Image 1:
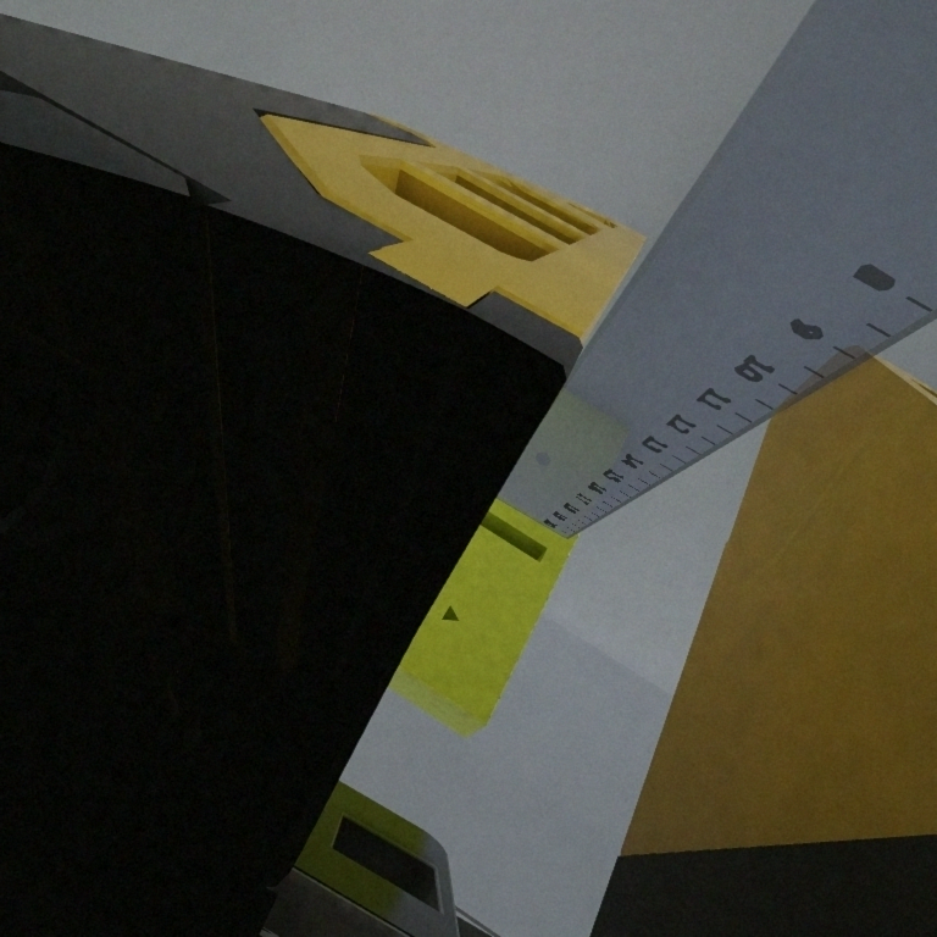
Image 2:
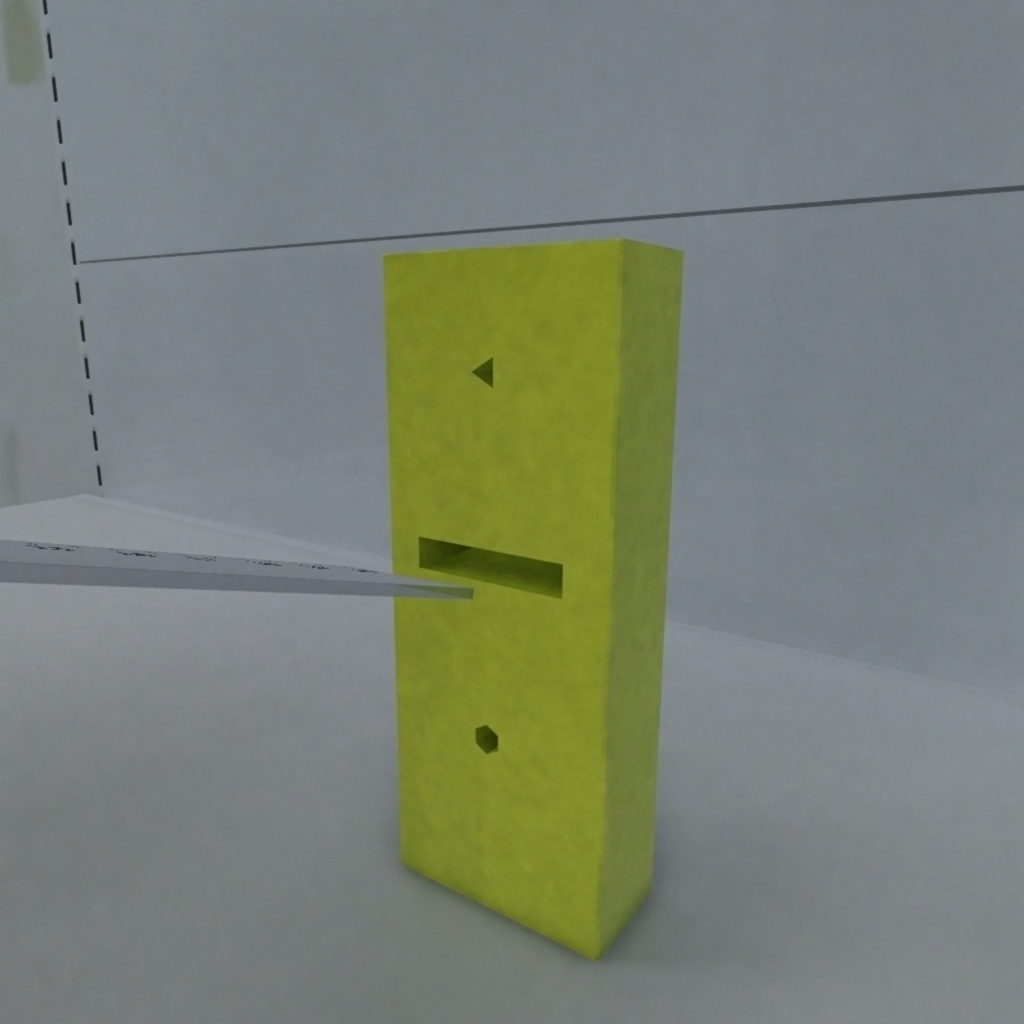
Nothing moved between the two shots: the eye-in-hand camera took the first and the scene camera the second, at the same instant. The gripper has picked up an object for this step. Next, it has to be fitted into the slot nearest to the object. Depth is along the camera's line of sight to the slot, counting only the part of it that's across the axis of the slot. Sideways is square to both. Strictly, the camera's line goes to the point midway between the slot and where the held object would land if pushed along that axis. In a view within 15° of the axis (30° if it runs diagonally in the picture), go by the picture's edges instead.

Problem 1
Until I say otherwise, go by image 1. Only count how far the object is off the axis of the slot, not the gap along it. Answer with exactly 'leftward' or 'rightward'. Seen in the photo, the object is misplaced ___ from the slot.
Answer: rightward
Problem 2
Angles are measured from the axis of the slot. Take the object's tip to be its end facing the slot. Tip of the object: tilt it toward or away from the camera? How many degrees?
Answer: Toward, 16.9°
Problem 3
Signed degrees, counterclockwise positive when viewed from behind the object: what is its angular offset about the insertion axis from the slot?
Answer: +2.7
